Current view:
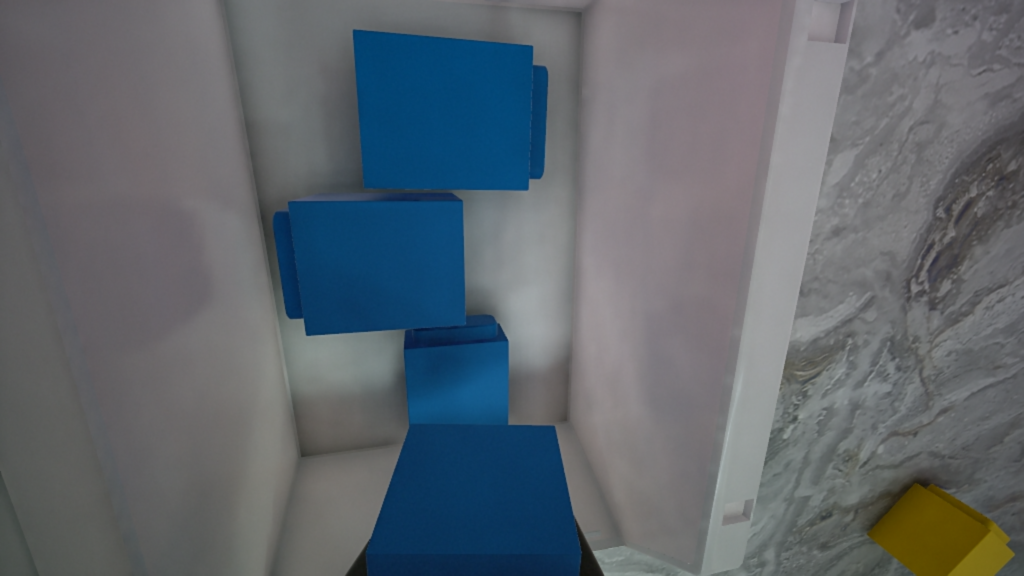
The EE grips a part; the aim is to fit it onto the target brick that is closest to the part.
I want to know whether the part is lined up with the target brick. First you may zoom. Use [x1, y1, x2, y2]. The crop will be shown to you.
[270, 156, 690, 576]
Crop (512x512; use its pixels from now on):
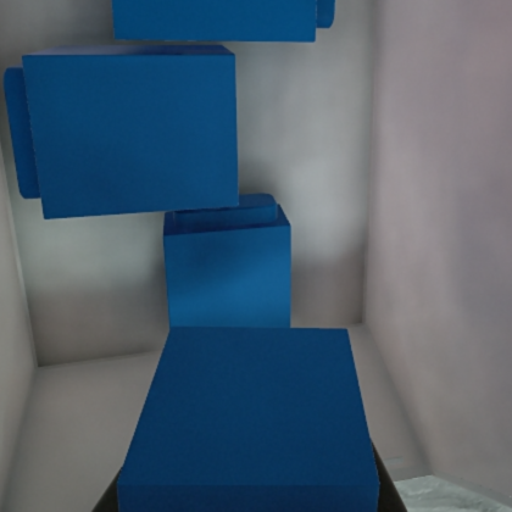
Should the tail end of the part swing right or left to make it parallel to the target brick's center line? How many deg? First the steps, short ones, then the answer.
Leading end at [258, 413]
10 mm back along its center line: [255, 457]
If it were straight, that would be at [266, 456]
The difference has a component of 10.9 px left
At about 5.88 px/mm, that's 10.9 / 5.88 = 1.9 mm
Its tail end leans asin(1.9 / 10) = 11° that way, so its leading end points right
Answer: Right, 11 degrees
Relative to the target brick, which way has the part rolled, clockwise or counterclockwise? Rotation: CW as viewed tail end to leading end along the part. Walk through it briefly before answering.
Across its leading end, its midline runs from [174, 412] to [341, 414]
Matched to the target brick, that would run from [174, 414] to [341, 412]
So it's rolled about 2° clockwise
Answer: Clockwise
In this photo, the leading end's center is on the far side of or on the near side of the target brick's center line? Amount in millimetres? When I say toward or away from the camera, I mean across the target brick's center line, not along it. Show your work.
Leading end at [258, 413], target brick at [231, 298]
Gap along the axis ≈ 37.7 mm
Pushed straight on, it lands at [237, 307]
Its miss has a component of 9.5 px to the far side
Scale that way ≈ 3.36 px/mm
Offset = 9.5 / 3.36 = 2.8 mm
Answer: Far side, 2.8 mm
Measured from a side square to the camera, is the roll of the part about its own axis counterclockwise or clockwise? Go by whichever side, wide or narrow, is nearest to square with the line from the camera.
Counterclockwise
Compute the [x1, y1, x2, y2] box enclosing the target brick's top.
[161, 224, 292, 371]
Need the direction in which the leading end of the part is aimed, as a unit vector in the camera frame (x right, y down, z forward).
[-0.03, -0.29, 0.96]
